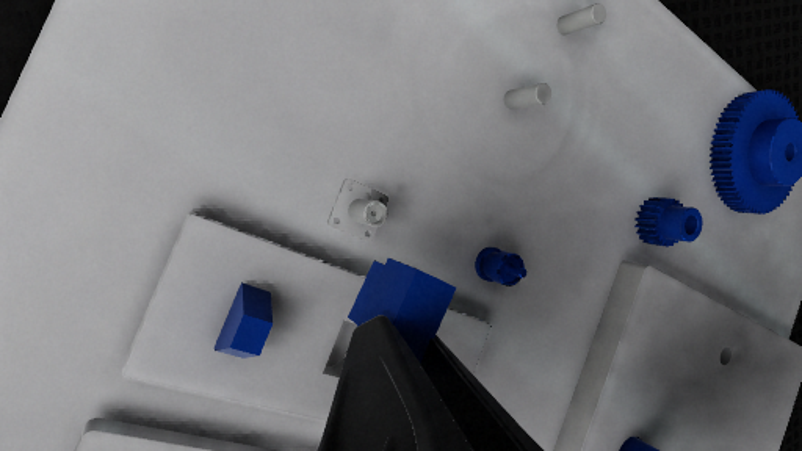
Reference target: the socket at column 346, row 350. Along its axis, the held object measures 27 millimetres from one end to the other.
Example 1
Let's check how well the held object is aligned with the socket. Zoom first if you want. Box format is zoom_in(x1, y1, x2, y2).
zoom_in(170, 70, 530, 430)
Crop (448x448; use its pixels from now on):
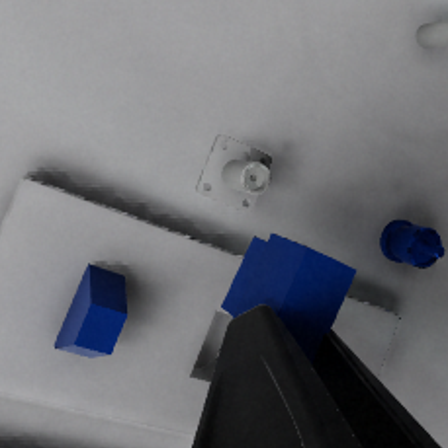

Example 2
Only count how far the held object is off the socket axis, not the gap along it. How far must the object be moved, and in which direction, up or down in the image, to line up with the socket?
26.5 mm down

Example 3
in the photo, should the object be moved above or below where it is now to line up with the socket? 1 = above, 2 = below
2

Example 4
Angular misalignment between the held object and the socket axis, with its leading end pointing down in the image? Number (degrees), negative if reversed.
0

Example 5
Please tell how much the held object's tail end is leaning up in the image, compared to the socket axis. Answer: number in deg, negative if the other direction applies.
0
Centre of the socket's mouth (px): (220, 348)
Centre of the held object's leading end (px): (253, 278)
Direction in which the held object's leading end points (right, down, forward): [-0.43, -0.11, 0.90]
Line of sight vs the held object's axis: 27°
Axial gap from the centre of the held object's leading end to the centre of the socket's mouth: 30.8 mm
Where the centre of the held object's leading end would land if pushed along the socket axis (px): (208, 252)
